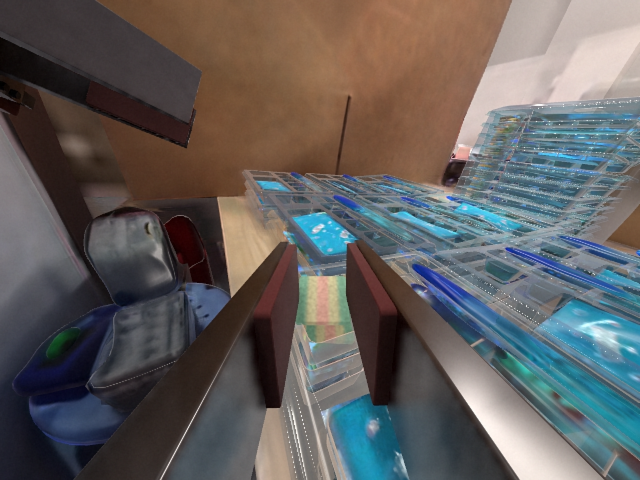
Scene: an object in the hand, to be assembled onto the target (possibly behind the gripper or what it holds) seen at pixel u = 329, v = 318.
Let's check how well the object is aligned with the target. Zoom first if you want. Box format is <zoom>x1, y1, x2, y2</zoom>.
<zoom>250, 260, 370, 380</zoom>
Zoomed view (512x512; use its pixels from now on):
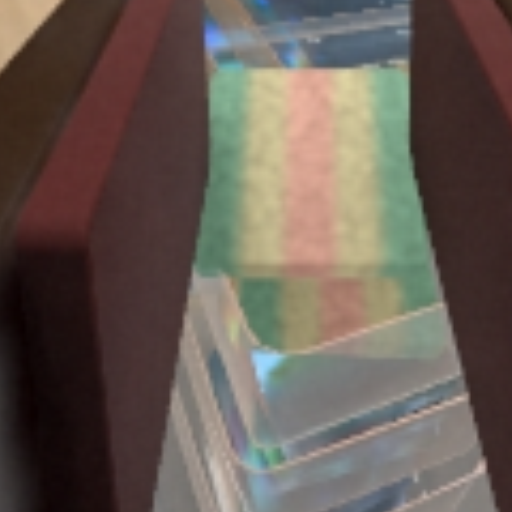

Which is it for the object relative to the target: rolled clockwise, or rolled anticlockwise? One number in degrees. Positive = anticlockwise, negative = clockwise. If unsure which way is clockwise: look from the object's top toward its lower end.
-1

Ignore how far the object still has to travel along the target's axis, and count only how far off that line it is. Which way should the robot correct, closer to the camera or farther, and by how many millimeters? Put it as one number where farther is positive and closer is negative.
+3.8 mm

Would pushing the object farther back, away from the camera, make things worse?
No

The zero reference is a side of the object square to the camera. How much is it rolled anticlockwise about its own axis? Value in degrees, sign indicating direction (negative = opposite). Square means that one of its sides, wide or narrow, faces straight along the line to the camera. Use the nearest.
0

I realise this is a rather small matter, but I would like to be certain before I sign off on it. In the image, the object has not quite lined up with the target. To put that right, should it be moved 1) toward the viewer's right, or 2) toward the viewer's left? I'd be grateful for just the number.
1

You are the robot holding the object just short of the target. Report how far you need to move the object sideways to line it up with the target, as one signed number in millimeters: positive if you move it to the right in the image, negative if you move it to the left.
+4.1 mm

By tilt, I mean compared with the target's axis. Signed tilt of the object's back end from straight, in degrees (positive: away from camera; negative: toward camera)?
-14°

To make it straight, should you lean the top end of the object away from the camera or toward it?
away

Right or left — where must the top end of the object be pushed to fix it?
It must be pushed to the right.

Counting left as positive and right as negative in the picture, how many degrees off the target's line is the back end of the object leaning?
4°

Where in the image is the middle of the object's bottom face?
(310, 171)

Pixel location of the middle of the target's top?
(337, 249)

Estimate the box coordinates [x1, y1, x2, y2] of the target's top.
[237, 169, 450, 346]

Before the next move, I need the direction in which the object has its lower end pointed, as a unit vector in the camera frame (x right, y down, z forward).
[0.01, 0.76, 0.65]

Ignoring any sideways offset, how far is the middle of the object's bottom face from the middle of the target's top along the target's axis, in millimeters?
14.1 mm

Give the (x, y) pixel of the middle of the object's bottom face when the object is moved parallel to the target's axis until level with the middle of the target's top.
(294, 270)

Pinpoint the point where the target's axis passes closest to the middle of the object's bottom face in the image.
(355, 152)
